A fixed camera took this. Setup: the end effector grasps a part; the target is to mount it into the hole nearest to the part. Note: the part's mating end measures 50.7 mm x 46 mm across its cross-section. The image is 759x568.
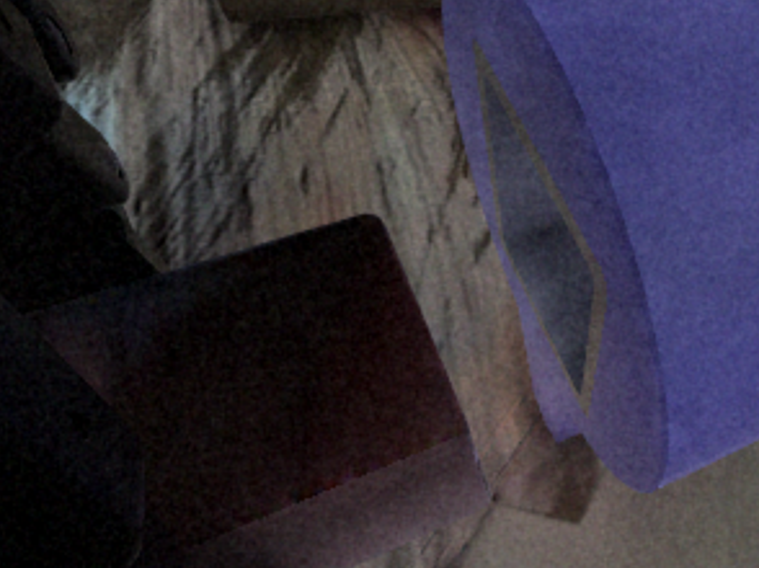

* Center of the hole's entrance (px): (537, 254)
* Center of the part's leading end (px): (445, 372)
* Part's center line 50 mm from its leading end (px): (162, 478)
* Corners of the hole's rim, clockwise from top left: (482, 68), (595, 277), (580, 399), (503, 240)
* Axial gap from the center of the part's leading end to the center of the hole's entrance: 0.0256 m
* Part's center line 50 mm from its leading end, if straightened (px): (164, 479)
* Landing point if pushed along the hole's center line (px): (564, 327)
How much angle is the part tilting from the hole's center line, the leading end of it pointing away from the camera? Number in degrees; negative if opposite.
1
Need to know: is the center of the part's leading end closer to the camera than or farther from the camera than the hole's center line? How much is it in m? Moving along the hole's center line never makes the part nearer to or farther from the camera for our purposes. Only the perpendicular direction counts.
Hard to tell from this view: somewhere between 0.0020 m closer and 0.0090 m farther. I'd look again from closer, or from another side.
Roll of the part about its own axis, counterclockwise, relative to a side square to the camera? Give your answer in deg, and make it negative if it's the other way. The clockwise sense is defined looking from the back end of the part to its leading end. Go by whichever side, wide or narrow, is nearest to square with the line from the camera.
25
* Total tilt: 1°
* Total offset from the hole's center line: 0.0159 m
